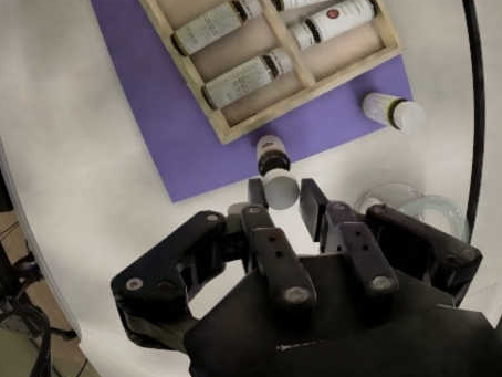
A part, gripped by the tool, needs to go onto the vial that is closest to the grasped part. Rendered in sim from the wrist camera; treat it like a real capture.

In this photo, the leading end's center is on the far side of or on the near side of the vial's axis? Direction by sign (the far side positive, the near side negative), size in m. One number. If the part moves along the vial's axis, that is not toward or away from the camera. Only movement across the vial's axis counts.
-0.0002

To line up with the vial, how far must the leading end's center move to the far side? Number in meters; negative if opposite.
0.0002
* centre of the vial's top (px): [275, 170]
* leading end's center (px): [277, 184]
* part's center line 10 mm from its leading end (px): [280, 191]
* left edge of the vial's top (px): [262, 173]
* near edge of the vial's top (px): [272, 158]
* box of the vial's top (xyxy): [262, 157, 288, 182]
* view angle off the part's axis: 24°
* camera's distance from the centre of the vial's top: 20.3 cm
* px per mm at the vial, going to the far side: 1.4
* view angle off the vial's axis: 19°
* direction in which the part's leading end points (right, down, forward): [0.02, -0.27, 0.96]
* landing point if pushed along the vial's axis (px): [274, 170]
